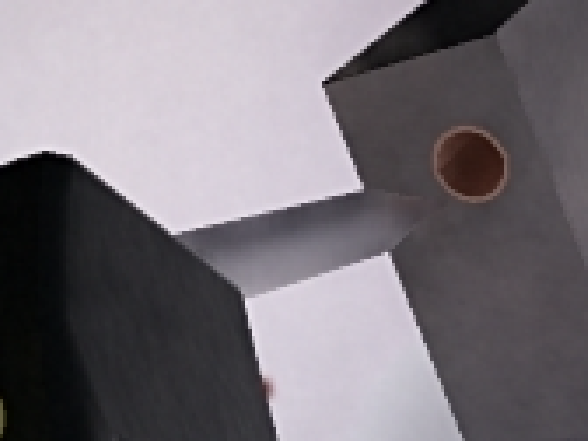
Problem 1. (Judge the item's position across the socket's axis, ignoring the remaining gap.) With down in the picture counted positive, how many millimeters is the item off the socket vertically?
2.1 mm

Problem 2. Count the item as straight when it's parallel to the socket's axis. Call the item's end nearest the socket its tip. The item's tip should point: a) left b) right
b

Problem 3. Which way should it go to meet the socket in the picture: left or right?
Right

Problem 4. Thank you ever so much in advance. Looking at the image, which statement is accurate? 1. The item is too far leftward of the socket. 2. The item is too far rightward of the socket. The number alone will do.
1

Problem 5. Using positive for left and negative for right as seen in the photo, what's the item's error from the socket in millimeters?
+2.3 mm

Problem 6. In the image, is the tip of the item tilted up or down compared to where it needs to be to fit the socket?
down

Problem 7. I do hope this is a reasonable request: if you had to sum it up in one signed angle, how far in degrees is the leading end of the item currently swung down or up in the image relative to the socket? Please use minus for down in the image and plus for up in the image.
-16.6°

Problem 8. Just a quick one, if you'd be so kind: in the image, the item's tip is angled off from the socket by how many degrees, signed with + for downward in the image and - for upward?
+16.6°
